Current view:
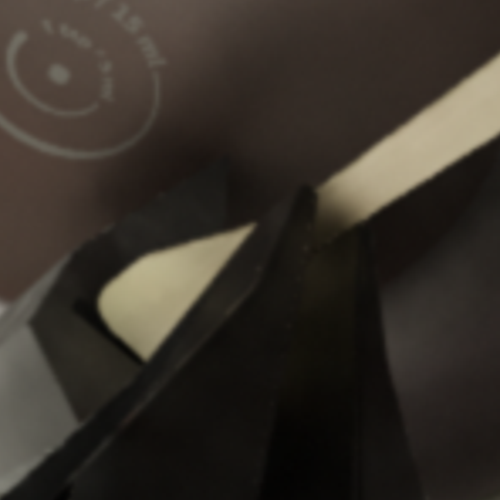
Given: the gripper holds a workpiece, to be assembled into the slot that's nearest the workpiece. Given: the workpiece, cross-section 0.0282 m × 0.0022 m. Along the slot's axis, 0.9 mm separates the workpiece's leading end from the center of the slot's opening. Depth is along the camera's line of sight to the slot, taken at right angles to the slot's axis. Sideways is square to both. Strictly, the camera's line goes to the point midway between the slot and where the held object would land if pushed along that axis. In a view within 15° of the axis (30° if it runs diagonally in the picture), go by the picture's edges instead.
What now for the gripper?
Twist the workpiece 4° counterclockwise, as seen from its tail end. Then slide it straight in.
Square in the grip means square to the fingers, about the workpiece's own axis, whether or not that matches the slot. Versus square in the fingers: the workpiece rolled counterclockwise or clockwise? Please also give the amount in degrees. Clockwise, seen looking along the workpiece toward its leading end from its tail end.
12° clockwise
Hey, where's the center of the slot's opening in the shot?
(127, 344)
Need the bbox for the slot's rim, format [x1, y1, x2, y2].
[70, 295, 181, 393]
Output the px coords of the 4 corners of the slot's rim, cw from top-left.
(78, 295), (181, 379), (174, 393), (70, 309)
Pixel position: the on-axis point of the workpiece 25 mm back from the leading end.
(199, 299)
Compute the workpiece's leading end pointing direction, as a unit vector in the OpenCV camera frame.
[-0.52, 0.43, 0.74]
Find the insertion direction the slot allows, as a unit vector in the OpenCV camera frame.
[-0.52, 0.42, 0.74]
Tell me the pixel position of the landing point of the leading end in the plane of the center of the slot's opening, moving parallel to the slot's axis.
(129, 346)
